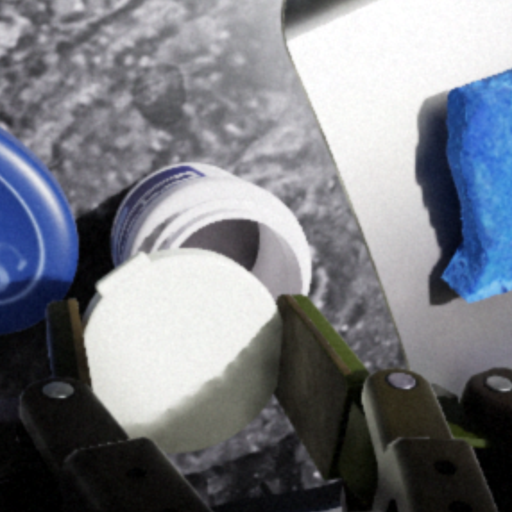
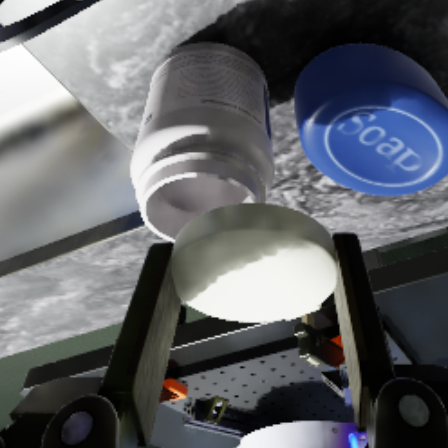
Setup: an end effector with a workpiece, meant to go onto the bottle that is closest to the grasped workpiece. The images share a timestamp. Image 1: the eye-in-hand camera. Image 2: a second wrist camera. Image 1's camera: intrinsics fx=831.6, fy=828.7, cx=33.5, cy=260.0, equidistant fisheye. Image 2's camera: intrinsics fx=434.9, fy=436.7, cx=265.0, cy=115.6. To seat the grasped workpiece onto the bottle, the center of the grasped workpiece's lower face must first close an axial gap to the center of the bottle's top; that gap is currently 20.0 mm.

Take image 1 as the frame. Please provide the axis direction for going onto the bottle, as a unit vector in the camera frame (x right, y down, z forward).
[0.00, -0.21, 0.98]
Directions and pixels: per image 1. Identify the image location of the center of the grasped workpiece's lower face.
(178, 346)
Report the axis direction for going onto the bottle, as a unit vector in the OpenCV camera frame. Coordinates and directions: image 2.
[-0.04, -0.65, 0.76]
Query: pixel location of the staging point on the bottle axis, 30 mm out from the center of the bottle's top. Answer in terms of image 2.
(193, 308)
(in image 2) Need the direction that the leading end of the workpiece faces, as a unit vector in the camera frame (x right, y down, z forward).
[-0.01, -0.62, 0.78]
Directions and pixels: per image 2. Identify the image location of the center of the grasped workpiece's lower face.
(254, 255)
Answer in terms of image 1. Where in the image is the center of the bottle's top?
(233, 289)
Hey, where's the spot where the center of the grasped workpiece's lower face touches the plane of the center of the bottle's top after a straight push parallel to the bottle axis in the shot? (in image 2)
(252, 196)
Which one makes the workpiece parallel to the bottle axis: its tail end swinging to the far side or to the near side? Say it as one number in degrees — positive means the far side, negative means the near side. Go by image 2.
+2
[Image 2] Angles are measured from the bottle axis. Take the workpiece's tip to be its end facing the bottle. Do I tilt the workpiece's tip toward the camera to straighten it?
Yes.
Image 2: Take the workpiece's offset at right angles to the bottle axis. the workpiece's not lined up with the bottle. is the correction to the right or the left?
to the left
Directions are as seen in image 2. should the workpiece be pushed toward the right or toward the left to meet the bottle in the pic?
toward the left
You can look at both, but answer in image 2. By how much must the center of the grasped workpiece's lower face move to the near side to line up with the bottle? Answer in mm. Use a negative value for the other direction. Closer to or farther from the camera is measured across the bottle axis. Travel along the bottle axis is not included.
-8.7
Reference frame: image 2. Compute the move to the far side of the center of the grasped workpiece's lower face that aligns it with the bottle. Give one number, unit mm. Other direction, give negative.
+8.7
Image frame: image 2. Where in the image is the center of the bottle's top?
(201, 213)
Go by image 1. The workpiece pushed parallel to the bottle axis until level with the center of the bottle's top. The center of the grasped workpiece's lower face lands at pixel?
(164, 320)
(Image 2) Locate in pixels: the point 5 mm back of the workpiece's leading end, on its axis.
(253, 272)
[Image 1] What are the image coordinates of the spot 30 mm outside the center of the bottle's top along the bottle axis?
(267, 325)
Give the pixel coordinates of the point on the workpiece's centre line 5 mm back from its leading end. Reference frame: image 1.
(182, 355)
